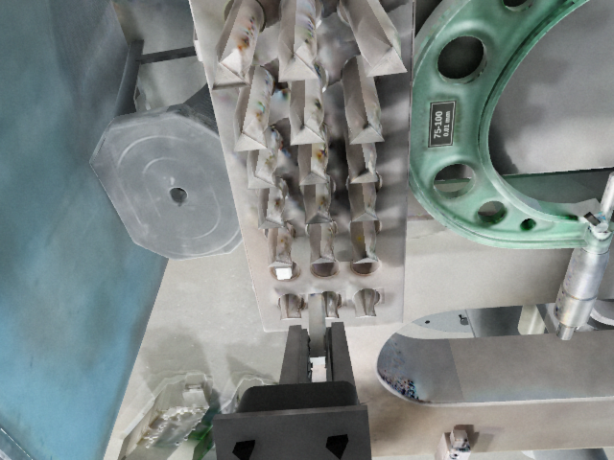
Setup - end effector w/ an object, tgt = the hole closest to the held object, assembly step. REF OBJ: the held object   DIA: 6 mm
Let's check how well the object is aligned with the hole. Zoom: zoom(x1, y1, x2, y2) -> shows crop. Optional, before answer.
zoom(240, 200, 410, 370)
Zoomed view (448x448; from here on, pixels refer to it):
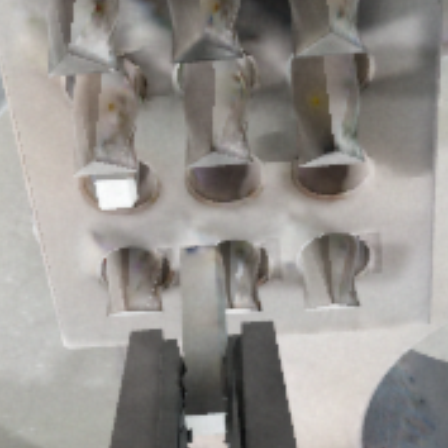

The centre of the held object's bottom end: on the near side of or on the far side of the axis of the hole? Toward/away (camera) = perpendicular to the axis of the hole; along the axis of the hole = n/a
near side

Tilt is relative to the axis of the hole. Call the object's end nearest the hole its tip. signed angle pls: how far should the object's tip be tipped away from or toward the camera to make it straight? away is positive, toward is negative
+10°

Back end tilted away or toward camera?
away

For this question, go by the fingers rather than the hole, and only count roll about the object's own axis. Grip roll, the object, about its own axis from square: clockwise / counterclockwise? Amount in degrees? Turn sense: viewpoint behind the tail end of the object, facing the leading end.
0 deg

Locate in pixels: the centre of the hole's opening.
[225, 179]

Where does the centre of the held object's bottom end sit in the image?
[202, 256]

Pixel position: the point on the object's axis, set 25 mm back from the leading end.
[208, 413]

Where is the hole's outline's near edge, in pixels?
[225, 150]

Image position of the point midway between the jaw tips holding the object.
[206, 375]

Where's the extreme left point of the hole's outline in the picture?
[187, 179]

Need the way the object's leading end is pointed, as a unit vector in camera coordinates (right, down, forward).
[-0.02, -0.75, 0.66]

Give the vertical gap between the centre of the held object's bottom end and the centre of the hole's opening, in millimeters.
18.7 mm

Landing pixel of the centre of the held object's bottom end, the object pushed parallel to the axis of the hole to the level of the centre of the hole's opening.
[201, 170]

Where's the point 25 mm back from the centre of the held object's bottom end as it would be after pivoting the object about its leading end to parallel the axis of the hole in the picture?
[203, 395]

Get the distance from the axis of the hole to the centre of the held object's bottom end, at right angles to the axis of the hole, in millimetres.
4.3 mm
